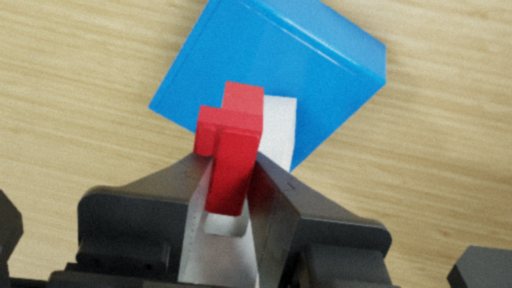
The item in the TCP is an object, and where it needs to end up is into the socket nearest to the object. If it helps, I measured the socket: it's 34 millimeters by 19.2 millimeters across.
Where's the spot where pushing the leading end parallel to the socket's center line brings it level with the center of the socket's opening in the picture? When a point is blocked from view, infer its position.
[226, 206]
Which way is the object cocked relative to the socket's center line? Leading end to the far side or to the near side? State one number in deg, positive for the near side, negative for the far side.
-1
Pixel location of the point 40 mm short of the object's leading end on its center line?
[239, 121]
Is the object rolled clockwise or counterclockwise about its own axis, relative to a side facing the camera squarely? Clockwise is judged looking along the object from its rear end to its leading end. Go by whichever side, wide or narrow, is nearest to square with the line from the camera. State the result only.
counterclockwise
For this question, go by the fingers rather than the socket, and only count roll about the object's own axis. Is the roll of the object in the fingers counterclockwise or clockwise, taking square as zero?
clockwise
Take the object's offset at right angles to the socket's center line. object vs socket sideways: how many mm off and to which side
3 mm, left
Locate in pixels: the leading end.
[225, 190]
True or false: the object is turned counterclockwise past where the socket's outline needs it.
True
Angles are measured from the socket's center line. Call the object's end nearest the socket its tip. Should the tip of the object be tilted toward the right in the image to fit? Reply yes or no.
yes
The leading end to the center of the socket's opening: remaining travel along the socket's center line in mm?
11 mm
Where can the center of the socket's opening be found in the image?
[232, 206]
